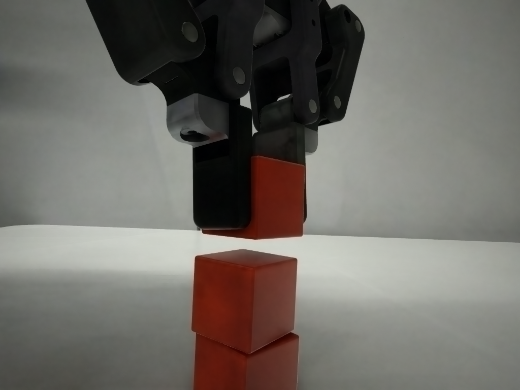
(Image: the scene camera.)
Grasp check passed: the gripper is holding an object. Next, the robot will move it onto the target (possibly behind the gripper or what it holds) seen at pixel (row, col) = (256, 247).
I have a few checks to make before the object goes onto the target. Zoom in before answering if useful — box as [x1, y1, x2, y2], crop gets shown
[120, 110, 320, 310]
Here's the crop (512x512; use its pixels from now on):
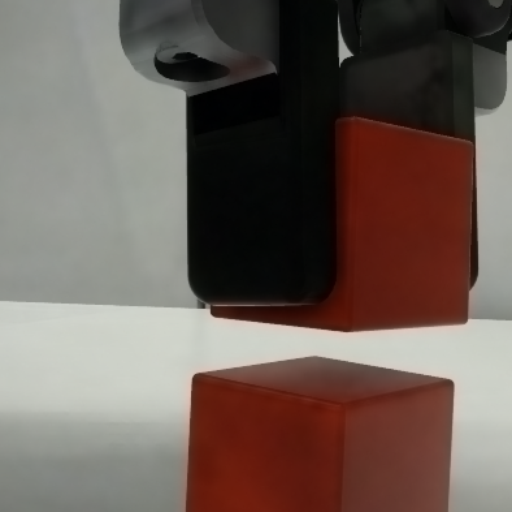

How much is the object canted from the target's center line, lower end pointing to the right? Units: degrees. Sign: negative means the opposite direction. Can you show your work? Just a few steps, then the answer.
Lower end at (340, 321)
20 mm back along its center line: (345, 175)
If it were straight, that would be at (347, 175)
The difference has a component of 1.9 px to the left
At about 7.28 px/mm, that's 1.9 / 7.28 = 0.3 mm
Its rear end leans asin(0.3 / 20) = 1° that way, so its lower end points to the right
Answer: 1

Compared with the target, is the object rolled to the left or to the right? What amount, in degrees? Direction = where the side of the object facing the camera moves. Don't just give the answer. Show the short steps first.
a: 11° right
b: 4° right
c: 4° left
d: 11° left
Across its lower end, its midline runs from (275, 314) to (414, 329)
Matched to the target, that would run from (271, 315) to (418, 328)
So it's rolled about 4° to the left
Answer: c

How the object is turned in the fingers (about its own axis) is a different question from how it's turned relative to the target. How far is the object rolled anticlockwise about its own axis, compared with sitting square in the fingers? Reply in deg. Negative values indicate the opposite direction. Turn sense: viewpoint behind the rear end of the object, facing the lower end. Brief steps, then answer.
Across its lower end, its midline runs from (275, 314) to (414, 329)
Square in the fingers, that would run from (278, 314) to (412, 329)
So it's rolled about 2° anticlockwise
Answer: 2

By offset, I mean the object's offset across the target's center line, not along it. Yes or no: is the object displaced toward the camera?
No

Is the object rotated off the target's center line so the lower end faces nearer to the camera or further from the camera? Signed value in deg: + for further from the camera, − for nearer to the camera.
-2

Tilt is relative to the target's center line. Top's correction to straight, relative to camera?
2° toward the camera.
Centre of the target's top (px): (326, 375)
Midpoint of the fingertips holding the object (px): (341, 298)
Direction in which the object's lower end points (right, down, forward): [-0.03, 1.00, -0.04]
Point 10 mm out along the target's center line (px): (329, 301)
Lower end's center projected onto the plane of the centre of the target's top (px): (337, 373)
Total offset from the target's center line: 3.0 mm
